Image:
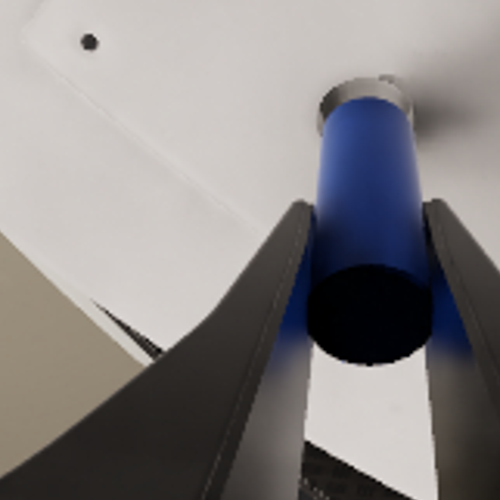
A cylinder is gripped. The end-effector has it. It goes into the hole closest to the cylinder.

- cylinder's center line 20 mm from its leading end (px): [368, 197]
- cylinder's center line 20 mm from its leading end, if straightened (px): [368, 205]
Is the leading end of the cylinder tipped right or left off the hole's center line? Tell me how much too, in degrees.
0°
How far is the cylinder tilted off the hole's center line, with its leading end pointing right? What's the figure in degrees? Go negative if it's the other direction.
0
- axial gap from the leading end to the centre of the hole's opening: 5 mm
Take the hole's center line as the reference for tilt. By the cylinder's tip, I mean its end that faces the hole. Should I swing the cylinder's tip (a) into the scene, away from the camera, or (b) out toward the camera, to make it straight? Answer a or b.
b
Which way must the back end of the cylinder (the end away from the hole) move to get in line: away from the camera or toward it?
Away from the camera
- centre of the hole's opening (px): [365, 121]
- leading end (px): [367, 138]
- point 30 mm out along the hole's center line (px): [365, 222]
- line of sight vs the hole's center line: 29°
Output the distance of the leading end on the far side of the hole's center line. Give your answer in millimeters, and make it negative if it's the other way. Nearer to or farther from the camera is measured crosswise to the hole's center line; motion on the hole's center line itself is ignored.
0
